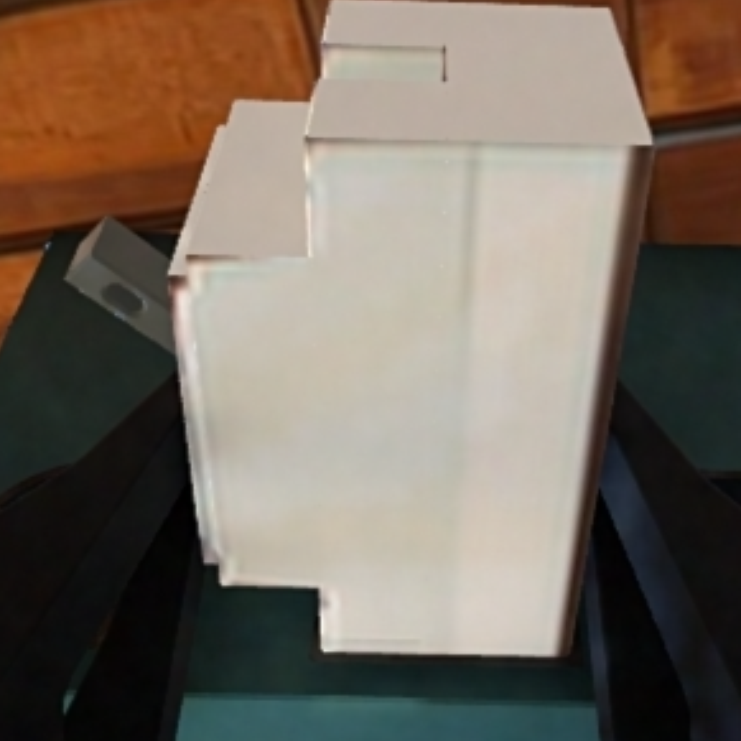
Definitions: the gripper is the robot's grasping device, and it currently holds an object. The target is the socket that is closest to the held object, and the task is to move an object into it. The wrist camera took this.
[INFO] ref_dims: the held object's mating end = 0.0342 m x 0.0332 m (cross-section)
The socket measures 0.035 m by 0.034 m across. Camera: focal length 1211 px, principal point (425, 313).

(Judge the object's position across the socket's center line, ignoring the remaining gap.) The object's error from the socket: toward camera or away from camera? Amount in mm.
Toward camera, 2.5 mm.
